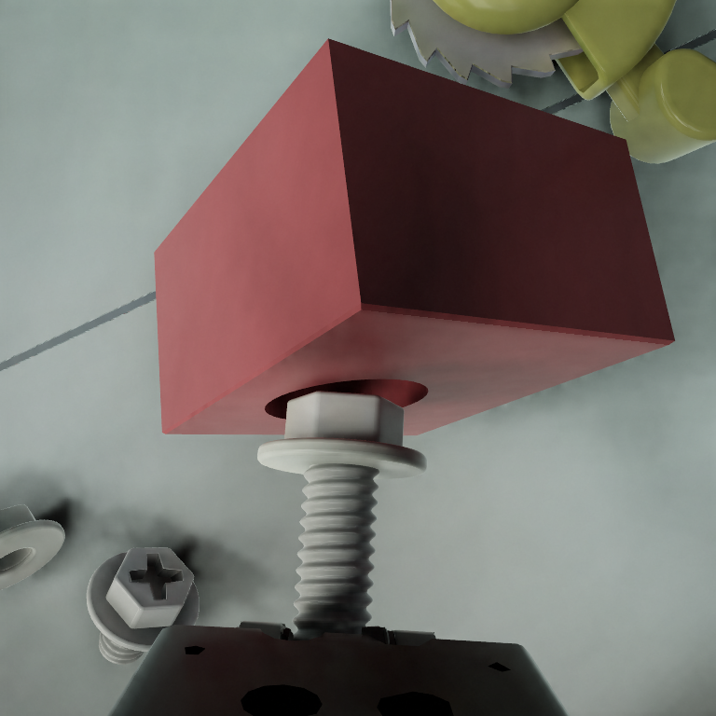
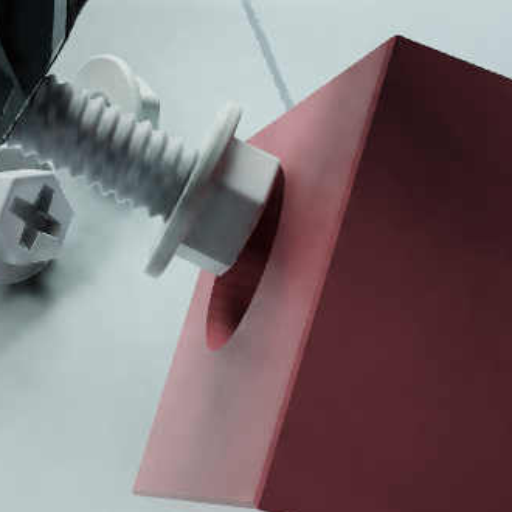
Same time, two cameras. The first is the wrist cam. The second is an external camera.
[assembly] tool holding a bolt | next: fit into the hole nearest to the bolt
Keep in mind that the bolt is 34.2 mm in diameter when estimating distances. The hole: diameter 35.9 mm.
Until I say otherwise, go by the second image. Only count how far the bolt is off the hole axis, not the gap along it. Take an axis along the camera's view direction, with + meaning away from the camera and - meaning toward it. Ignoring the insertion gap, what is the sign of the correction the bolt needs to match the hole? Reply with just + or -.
+

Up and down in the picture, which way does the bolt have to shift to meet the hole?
Down

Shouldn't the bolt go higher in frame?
No

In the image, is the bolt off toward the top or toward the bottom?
Top

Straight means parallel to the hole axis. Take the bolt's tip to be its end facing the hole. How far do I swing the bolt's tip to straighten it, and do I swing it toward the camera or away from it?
7.5°, away from the camera

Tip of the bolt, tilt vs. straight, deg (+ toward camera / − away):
7.5°

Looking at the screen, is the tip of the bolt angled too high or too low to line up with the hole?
Too low

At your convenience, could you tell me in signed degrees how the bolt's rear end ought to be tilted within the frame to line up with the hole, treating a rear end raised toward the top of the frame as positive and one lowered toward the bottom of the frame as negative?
-6.6°
